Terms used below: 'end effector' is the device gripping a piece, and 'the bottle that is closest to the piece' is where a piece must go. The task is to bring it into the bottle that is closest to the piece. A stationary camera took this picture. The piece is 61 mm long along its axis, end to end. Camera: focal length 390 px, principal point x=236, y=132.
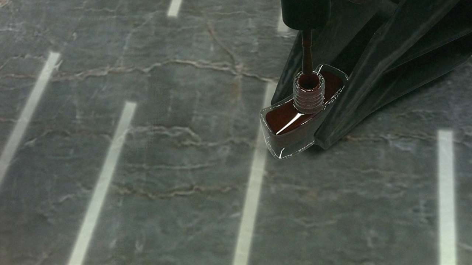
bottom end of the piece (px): x=307, y=73
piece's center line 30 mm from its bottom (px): x=305, y=2
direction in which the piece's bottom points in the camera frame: [0.16, 0.61, 0.77]
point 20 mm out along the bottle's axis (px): x=310, y=47
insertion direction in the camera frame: [0.14, 0.43, 0.89]
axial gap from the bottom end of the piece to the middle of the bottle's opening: 2.2 mm
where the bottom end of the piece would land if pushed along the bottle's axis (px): x=307, y=76
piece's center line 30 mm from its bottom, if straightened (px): x=310, y=16
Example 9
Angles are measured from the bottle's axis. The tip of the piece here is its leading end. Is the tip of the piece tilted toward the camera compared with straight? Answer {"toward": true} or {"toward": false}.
{"toward": true}
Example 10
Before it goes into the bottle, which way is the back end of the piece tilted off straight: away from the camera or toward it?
The back end is tilted 12° away from the camera.
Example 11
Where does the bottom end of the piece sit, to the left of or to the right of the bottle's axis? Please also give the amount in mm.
left, 0.5 mm
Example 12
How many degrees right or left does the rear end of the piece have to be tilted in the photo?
3° right.
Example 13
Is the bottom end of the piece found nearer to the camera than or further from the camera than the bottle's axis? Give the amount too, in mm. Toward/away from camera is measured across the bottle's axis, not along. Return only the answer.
further, 1.8 mm
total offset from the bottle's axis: 1.9 mm
